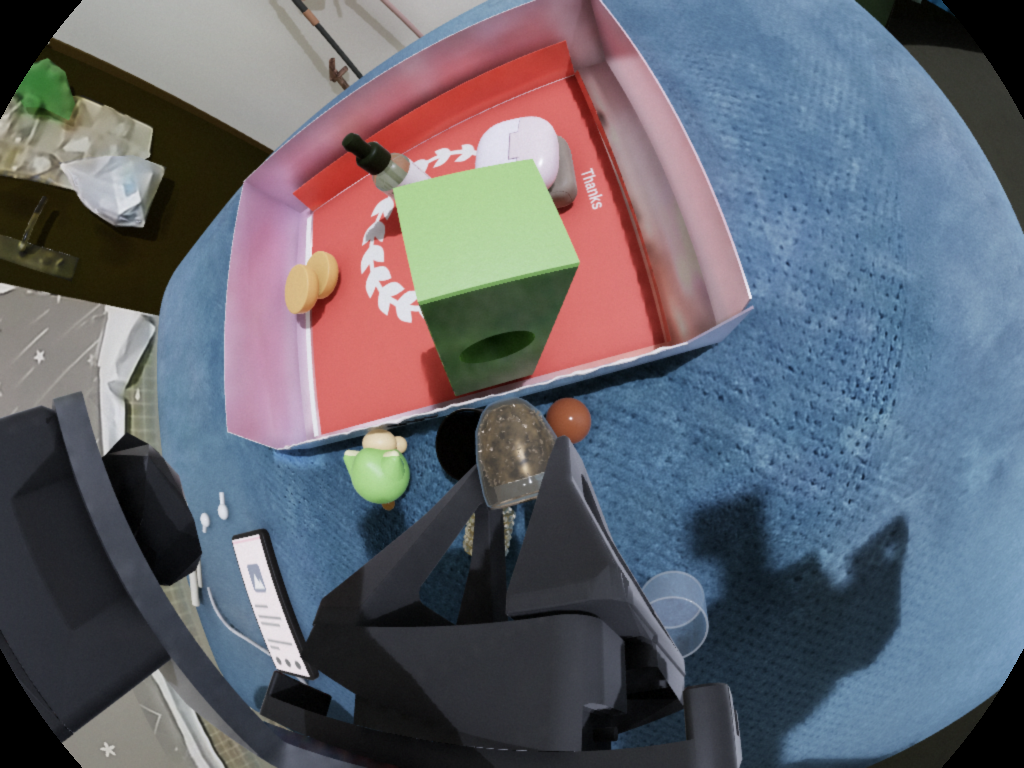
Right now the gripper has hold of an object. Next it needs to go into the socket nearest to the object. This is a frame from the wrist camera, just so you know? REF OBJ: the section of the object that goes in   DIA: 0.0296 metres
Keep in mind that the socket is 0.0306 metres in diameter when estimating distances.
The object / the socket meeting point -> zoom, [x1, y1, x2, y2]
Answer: [320, 280, 630, 590]
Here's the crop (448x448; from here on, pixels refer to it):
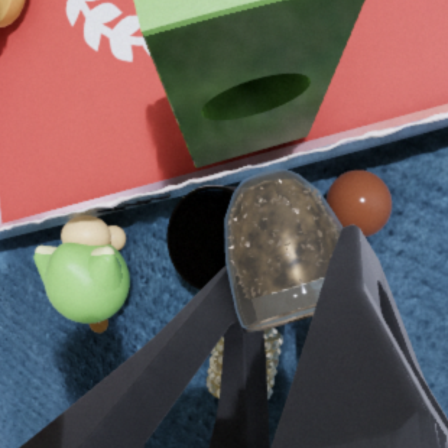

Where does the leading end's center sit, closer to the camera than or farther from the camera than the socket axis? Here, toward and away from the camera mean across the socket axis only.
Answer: Closer

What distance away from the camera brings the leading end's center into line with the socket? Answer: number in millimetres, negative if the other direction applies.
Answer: 10.4

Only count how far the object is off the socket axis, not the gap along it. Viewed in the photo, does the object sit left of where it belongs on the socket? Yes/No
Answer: Yes

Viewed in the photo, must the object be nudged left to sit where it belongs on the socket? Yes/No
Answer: No

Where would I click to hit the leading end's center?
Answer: [263, 176]

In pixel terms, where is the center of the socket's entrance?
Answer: [256, 98]

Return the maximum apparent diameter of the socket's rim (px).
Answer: 114 px

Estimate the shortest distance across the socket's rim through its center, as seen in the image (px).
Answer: 34 px

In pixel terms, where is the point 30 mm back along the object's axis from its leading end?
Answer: [299, 295]

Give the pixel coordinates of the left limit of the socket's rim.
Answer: [201, 115]

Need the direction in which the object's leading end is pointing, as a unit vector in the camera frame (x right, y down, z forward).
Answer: [-0.29, -0.93, 0.22]

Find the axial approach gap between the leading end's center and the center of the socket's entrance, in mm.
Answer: 22.7 mm

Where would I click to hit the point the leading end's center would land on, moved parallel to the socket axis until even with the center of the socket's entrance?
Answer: [237, 91]

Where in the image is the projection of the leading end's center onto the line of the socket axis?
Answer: [281, 178]

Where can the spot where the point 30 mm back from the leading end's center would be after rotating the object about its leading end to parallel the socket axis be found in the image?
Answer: [300, 295]
